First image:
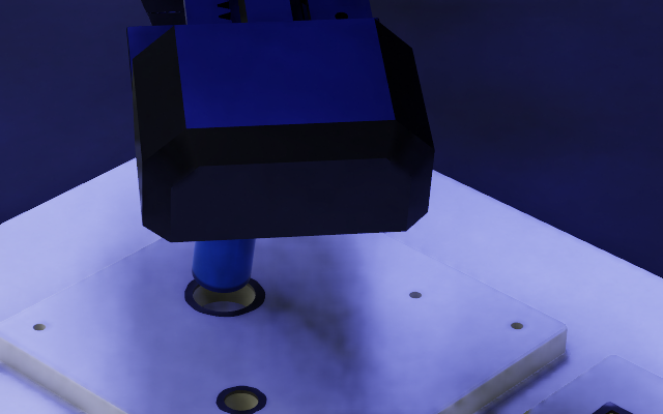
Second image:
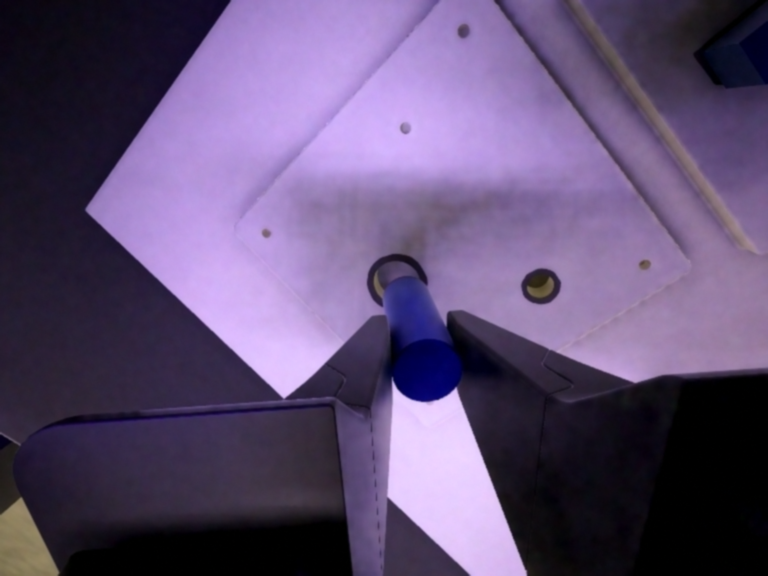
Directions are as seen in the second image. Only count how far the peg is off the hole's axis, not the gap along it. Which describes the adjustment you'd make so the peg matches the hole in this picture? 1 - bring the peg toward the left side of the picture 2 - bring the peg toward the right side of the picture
1
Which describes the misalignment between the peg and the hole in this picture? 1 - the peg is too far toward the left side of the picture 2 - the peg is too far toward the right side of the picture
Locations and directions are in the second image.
2
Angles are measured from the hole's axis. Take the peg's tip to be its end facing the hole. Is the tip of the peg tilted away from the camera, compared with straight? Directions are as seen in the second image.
Yes
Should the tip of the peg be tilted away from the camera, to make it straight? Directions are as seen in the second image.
No
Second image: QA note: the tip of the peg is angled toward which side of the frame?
Left
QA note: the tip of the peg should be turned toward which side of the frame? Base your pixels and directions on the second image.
Right
